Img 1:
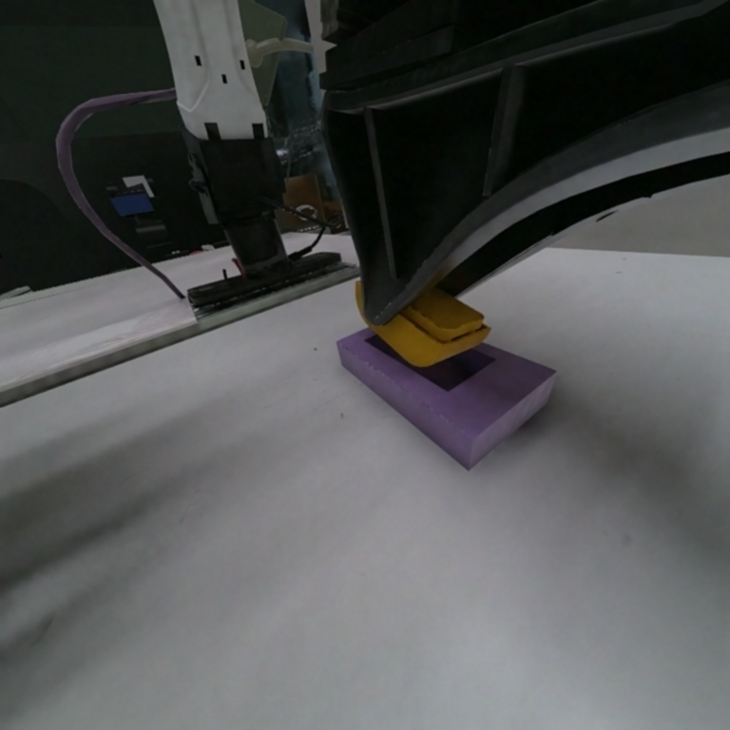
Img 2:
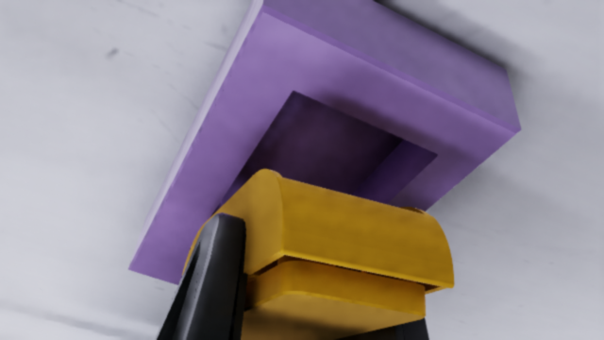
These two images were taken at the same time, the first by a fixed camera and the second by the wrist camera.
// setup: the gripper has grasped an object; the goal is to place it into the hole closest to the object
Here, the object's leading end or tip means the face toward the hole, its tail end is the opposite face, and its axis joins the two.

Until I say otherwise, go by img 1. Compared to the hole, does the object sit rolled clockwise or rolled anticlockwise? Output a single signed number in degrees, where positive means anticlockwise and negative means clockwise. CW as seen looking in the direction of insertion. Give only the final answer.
-1
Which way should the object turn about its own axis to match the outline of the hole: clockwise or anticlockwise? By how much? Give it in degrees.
1° anticlockwise
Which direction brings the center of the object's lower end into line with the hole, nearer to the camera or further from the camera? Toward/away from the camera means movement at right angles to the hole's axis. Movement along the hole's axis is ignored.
Nearer
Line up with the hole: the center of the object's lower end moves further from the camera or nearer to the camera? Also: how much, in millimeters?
3 mm nearer
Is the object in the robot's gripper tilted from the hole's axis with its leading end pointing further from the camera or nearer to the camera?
Further
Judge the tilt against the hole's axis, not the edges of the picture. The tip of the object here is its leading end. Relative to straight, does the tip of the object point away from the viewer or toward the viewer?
away
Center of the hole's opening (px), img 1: (421, 348)
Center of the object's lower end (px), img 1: (409, 334)
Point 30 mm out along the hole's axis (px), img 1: (420, 294)
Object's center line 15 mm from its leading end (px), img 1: (415, 309)
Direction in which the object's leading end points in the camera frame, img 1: [-0.10, 0.75, 0.66]
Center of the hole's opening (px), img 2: (296, 209)
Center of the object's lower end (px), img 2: (295, 216)
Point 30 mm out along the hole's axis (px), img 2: (282, 327)
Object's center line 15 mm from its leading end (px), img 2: (290, 284)
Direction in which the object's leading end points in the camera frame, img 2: [0.06, -0.90, 0.43]
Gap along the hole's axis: 7 mm
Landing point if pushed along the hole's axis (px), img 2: (298, 190)
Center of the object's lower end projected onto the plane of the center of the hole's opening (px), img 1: (409, 346)
